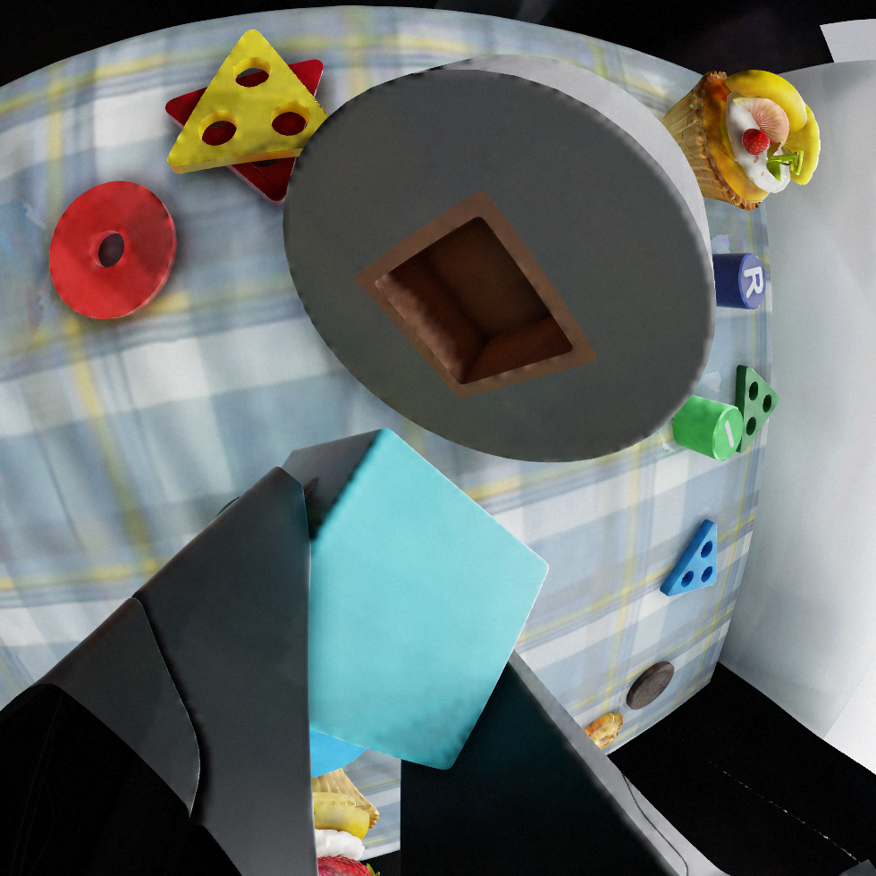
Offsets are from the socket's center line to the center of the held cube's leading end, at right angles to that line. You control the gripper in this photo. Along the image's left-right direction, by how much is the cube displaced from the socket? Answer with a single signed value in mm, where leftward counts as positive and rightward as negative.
-8.3 mm
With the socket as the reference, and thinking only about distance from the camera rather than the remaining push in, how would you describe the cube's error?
Closer to the camera than the target
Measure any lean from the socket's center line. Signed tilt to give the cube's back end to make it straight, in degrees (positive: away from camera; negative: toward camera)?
-6.8°
